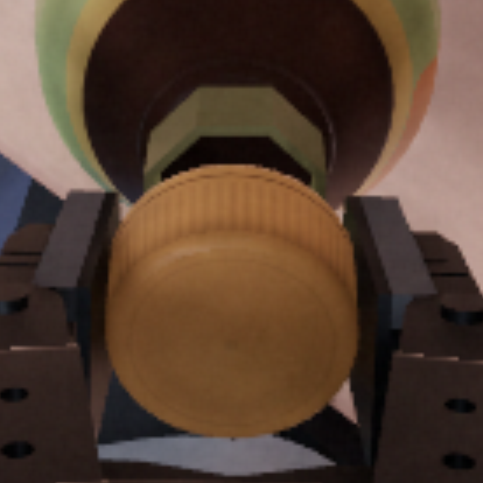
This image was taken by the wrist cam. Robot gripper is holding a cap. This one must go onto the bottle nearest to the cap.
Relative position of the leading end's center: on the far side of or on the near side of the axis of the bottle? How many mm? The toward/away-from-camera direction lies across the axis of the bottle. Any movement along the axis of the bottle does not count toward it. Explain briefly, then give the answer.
Leading end at (231, 265), bottle at (235, 208)
Gap along the axis ≈ 9.6 mm
Pushed straight on, it lands at (232, 228)
Its miss has a component of 20.0 px to the far side
Scale that way ≈ 6.44 px/mm
Offset = 20.0 / 6.44 = 3.1 mm
Answer: Far side, 3.1 mm
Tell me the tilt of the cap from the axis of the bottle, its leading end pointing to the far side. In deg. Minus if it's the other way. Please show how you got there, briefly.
Leading end at (231, 265)
10 mm back along its center line: (231, 312)
If it were straight, that would be at (231, 309)
The difference has a component of 3.8 px to the far side
At about 6.91 px/mm, that's 3.8 / 6.91 = 0.5 mm
Its tail end leans asin(0.5 / 10) = 3° that way, so its leading end points to the near side
Answer: -3
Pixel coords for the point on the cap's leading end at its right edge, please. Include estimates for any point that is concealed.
(354, 268)
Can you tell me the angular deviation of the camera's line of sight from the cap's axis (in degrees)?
35°
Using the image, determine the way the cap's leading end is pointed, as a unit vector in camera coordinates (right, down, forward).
[0.04, -0.43, 0.90]
